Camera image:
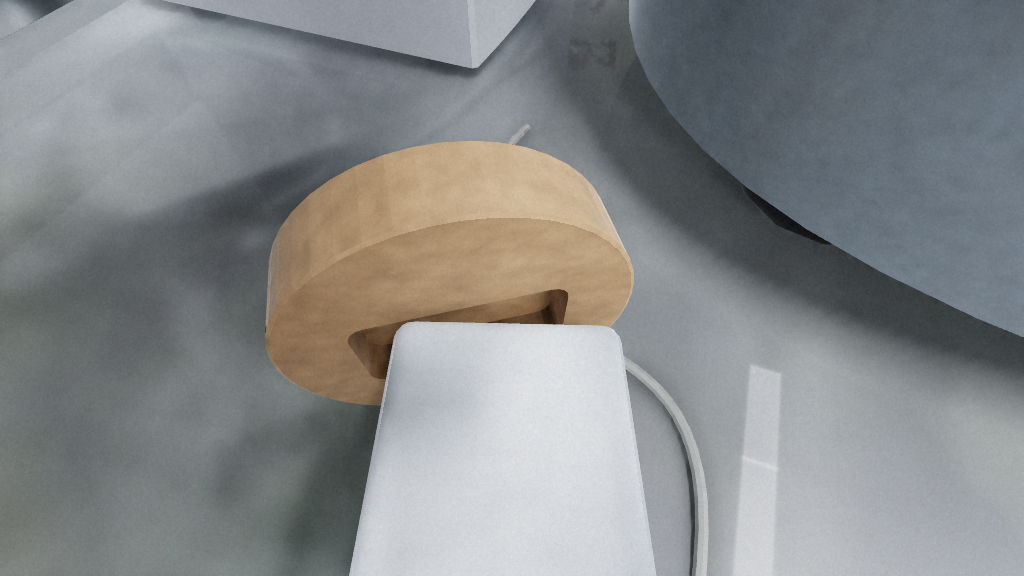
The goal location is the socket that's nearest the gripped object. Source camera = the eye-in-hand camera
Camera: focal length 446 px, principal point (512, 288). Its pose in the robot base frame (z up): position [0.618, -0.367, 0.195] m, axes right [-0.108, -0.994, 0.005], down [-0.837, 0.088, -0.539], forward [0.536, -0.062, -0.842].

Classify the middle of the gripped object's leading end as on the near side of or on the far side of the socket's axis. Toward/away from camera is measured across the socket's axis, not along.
Near side
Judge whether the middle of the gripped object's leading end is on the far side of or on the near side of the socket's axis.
Near side
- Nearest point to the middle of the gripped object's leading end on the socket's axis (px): (470, 358)
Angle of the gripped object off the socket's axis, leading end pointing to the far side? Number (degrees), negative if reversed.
+4
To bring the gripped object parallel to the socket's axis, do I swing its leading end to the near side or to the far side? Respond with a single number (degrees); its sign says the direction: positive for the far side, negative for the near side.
-4
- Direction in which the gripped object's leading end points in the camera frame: [0.01, -0.81, 0.59]
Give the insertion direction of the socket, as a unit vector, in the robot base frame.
[0.99, 0.14, 0.00]
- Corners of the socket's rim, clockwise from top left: (341, 334), (571, 285), (559, 340), (375, 382)
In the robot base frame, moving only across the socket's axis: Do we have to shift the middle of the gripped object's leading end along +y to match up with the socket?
Yes
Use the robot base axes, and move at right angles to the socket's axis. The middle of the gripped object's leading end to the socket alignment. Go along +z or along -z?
-z
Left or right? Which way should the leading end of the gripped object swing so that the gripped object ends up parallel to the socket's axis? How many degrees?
15° left
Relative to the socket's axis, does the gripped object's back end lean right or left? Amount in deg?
15° left
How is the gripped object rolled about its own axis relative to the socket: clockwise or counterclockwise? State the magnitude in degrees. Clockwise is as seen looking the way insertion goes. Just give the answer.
1° clockwise
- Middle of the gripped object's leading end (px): (508, 344)
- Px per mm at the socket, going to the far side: 1.6
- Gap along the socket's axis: 7 mm
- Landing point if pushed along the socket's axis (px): (502, 323)
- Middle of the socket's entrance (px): (465, 337)
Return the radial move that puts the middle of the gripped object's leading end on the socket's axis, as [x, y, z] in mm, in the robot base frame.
[-1.5, 10.6, -3.3]
